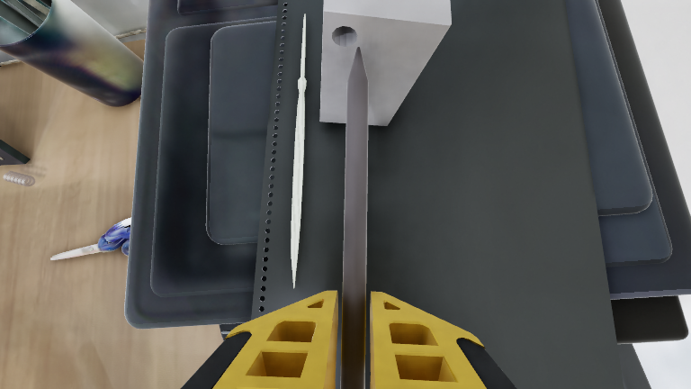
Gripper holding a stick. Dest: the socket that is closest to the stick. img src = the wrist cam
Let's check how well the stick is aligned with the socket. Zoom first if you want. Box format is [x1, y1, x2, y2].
[290, 10, 430, 150]
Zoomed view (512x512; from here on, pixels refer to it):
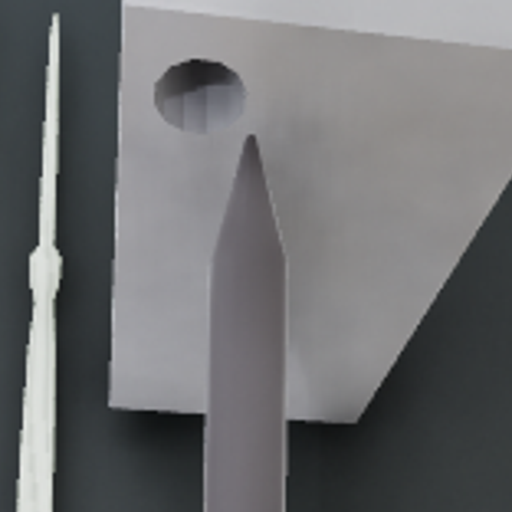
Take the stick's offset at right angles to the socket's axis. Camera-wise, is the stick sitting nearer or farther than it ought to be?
farther
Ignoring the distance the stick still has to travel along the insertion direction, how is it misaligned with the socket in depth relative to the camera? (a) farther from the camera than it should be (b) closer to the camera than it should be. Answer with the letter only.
a
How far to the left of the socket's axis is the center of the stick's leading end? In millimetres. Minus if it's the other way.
-5.3
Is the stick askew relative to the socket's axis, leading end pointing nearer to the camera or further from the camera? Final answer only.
nearer
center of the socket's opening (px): (200, 98)
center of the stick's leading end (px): (250, 135)
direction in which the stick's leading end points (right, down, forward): [0.02, -0.99, 0.10]
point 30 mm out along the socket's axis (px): (196, 364)
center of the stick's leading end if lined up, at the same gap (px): (200, 116)
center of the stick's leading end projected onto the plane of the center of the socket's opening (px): (250, 117)
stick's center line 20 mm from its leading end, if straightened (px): (249, 306)
